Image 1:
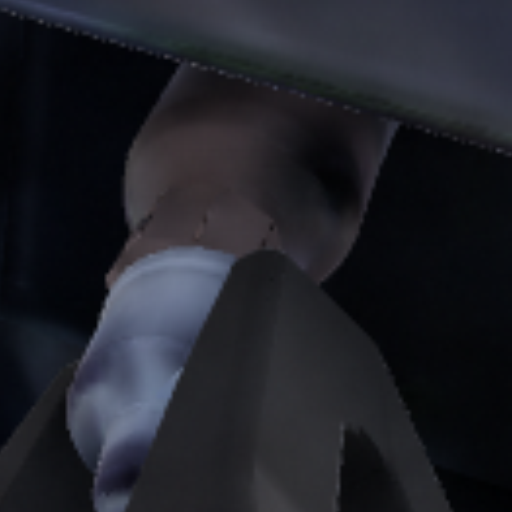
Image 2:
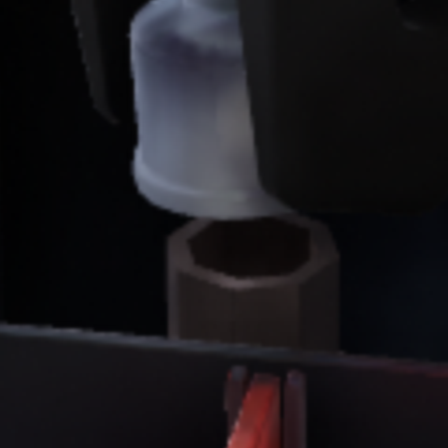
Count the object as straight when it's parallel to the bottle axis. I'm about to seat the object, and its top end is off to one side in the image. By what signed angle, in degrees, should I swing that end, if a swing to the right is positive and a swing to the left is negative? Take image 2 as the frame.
3.6°

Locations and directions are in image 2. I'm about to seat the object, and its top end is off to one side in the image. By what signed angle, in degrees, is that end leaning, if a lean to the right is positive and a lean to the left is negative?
-3.6°

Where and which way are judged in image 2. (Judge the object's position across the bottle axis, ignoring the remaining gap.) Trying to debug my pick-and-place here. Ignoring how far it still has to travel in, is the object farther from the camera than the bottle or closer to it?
Farther

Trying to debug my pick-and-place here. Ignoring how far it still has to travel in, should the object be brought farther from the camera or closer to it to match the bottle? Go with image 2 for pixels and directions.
Closer

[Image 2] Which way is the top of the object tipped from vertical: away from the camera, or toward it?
away

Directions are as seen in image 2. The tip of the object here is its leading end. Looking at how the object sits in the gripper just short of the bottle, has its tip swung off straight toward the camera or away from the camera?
Its tip has swung 3.9° toward the camera.
